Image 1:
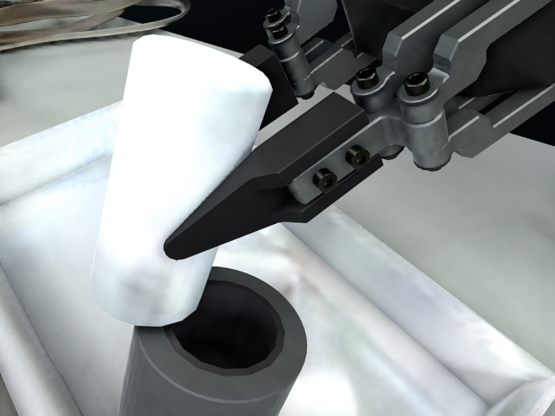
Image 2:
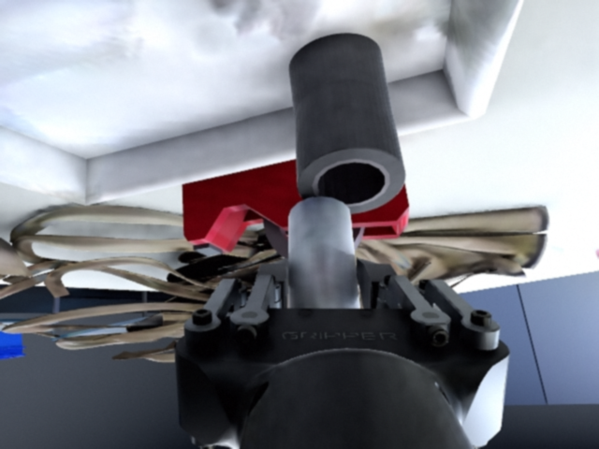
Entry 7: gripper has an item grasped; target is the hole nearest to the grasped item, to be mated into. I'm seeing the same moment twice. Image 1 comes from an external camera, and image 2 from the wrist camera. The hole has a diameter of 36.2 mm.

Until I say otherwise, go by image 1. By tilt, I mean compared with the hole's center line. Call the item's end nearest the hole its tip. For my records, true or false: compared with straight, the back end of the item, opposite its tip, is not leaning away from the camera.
False
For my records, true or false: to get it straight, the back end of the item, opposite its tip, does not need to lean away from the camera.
True
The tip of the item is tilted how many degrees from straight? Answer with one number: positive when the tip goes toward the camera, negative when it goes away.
+2°
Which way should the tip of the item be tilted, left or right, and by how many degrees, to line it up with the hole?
Right, 2 degrees
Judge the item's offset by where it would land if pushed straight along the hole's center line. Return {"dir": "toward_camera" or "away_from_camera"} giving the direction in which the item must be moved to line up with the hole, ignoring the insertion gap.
{"dir": "toward_camera"}
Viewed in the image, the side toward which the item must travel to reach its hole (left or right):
Right
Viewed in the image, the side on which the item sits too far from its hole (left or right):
Left
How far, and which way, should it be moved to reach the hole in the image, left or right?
28.2 mm right
